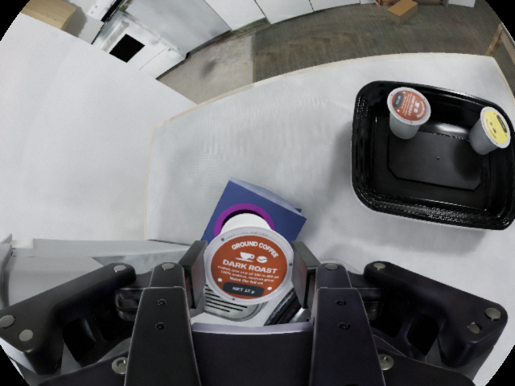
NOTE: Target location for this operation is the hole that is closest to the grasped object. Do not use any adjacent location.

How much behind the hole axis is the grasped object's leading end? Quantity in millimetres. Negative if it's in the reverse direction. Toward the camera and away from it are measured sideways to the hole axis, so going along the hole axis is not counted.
-6
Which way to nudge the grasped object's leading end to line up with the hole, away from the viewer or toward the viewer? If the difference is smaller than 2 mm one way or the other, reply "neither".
away
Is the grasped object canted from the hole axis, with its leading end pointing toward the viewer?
yes
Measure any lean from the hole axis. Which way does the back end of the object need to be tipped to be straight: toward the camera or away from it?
The back end needs to be tipped toward the camera.
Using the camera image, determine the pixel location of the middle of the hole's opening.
(244, 233)
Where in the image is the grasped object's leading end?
(246, 237)
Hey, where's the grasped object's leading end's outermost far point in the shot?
(248, 259)
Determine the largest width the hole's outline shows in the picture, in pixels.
49 px
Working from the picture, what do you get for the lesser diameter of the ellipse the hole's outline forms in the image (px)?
46 px
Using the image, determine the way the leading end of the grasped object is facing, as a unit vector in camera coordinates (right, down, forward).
[-0.09, -0.19, 0.98]
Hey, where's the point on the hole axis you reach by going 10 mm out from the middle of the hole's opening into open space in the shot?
(245, 237)
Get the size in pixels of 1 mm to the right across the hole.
1.2
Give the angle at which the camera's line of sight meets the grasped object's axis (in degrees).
23.5°
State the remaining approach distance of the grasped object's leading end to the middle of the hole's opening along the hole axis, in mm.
Hard to tell at this size: about 23 to 42 mm. A closer look would settle it.
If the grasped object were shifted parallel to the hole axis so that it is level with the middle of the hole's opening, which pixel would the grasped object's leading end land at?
(245, 226)
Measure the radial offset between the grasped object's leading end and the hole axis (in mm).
6 mm
